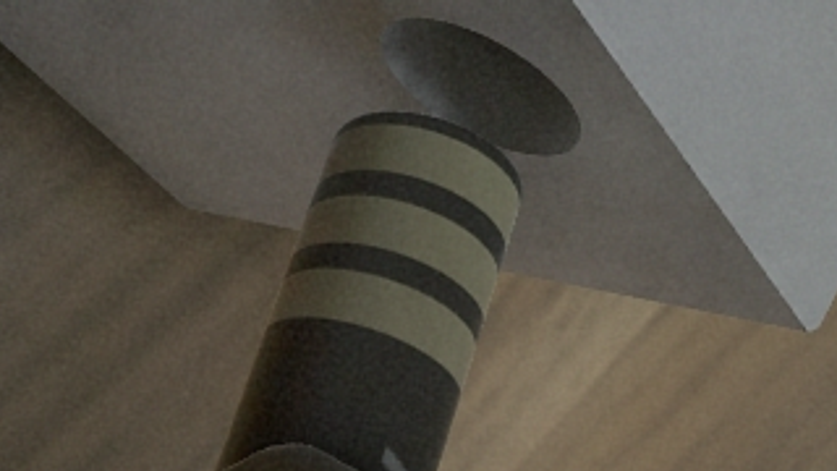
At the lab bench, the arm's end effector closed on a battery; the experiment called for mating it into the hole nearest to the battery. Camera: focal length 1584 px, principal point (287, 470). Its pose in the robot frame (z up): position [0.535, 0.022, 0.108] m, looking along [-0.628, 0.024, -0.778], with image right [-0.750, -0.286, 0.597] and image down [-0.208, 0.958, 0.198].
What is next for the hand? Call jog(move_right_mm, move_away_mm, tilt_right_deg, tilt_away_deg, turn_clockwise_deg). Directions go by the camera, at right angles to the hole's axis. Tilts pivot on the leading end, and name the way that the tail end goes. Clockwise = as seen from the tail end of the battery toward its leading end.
jog(0.5, -2.3, -10, 9, 0)
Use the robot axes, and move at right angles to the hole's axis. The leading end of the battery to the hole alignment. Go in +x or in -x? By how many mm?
+x, 1 mm
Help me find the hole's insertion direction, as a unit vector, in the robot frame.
[-0.28, -0.96, 0.00]
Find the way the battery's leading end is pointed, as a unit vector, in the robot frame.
[-0.23, -0.95, -0.23]
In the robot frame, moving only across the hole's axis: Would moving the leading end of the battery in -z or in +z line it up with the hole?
+z
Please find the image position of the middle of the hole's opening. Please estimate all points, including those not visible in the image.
(479, 89)
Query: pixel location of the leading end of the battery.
(434, 149)
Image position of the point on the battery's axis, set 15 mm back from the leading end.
(347, 407)
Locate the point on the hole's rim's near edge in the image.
(504, 45)
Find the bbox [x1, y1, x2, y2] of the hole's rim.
[380, 18, 580, 155]
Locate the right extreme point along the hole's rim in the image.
(576, 145)
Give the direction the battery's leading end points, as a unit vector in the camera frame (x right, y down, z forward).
[0.31, -0.90, 0.30]
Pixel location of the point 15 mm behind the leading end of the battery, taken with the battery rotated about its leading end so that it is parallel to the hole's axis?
(294, 397)
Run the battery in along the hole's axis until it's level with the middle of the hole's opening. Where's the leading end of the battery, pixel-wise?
(461, 101)
